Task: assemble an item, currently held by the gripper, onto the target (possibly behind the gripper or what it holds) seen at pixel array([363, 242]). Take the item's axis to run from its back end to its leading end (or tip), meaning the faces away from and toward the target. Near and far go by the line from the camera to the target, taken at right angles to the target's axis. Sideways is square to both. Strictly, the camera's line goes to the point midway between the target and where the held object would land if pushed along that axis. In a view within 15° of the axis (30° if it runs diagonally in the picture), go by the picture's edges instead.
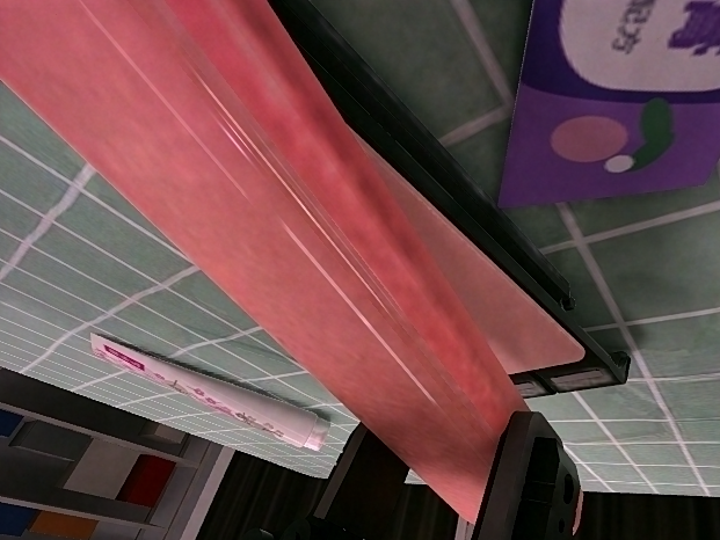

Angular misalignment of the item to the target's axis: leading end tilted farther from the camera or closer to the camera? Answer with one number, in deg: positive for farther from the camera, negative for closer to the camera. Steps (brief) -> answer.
Leading end at (378, 302)
10 mm back along its center line: (357, 332)
If it were straight, that would be at (366, 338)
The difference has a component of 1.1 px closer to the camera
At about 1.96 px/mm, that's 1.1 / 1.96 = 0.6 mm
Its back end leans asin(0.6 / 10) = 3° that way, so its leading end points farther from the camera
Final answer: 3

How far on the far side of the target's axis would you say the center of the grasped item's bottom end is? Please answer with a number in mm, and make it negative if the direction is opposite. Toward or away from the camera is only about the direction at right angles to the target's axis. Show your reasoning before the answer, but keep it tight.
Leading end at (378, 302), target at (363, 242)
Gap along the axis ≈ 23.8 mm
Pushed straight on, it lands at (402, 230)
Its miss has a component of 25.7 px closer to the camera
Scale that way ≈ 2.34 px/mm
Offset = 25.7 / 2.34 = 11.0 mm
Final answer: -11.0

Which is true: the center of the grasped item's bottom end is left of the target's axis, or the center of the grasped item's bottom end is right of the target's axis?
right

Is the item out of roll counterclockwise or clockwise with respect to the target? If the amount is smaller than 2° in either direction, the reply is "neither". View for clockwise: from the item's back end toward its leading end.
clockwise

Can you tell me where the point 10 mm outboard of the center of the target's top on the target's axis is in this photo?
(352, 269)

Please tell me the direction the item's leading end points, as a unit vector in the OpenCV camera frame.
[0.37, -0.73, 0.58]
